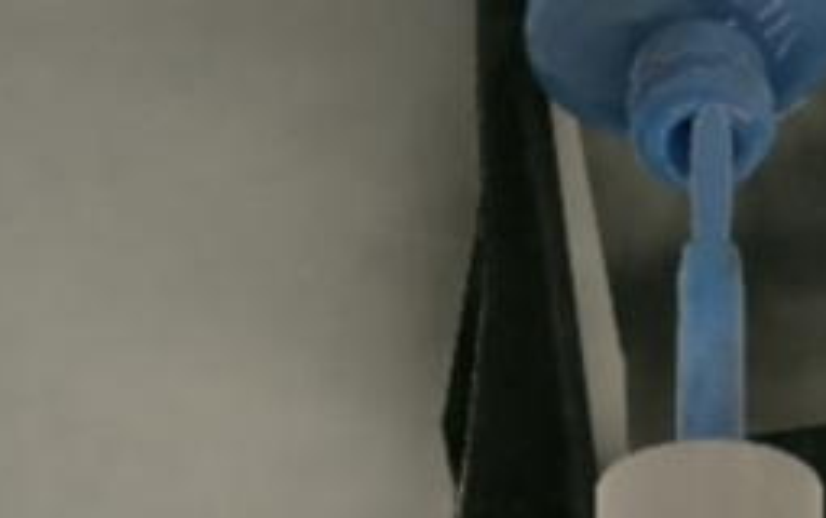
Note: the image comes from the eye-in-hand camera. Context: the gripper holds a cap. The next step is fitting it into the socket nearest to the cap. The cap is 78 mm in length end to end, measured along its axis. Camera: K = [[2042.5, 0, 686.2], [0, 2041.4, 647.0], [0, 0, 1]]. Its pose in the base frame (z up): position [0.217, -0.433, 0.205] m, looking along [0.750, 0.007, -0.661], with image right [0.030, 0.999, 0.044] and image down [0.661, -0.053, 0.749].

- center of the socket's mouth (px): (703, 146)
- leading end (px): (711, 108)
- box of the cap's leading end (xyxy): [694, 97, 728, 118]
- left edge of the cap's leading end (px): (694, 108)
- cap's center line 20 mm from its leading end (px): (710, 324)
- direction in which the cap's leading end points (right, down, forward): [0.01, -0.93, 0.38]
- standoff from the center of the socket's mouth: 9.1 mm
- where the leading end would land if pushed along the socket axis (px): (706, 45)

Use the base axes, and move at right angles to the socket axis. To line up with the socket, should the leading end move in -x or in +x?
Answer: +x

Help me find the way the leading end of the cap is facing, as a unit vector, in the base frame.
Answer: [-0.33, 0.06, -0.94]

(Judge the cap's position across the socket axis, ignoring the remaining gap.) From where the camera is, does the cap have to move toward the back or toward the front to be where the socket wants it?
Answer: back

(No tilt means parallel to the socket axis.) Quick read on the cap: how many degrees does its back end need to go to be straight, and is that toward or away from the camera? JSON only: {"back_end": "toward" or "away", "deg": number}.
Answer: {"back_end": "toward", "deg": 19}

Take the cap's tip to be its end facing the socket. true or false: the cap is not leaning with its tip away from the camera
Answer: true

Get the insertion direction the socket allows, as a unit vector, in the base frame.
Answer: [0.00, 0.00, -1.00]

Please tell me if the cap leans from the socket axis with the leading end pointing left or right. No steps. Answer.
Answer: right

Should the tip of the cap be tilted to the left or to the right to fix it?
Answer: The tip should be tilted to the left.

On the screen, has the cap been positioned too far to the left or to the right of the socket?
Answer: It has been positioned too far to the right.

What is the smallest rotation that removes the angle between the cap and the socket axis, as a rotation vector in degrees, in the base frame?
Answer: [-4, -19, 0]
